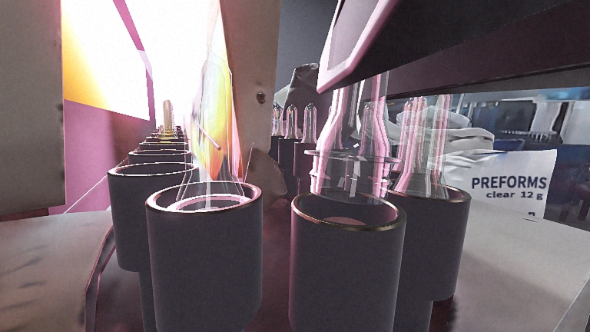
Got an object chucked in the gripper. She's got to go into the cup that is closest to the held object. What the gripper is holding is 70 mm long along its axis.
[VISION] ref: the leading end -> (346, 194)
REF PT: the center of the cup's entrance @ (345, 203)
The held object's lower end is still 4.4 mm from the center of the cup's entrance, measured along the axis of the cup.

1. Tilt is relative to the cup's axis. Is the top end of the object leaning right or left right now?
Right

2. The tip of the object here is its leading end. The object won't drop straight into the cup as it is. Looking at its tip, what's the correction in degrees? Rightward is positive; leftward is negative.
+2°

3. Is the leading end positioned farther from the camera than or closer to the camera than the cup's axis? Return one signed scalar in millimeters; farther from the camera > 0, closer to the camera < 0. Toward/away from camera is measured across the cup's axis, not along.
-3.1

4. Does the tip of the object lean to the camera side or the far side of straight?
It leans to the camera side, by 5°.

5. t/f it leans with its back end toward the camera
false
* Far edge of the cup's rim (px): (346, 191)
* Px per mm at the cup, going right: 2.9
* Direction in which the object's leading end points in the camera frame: [-0.09, 0.99, 0.09]
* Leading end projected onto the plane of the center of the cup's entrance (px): (345, 206)
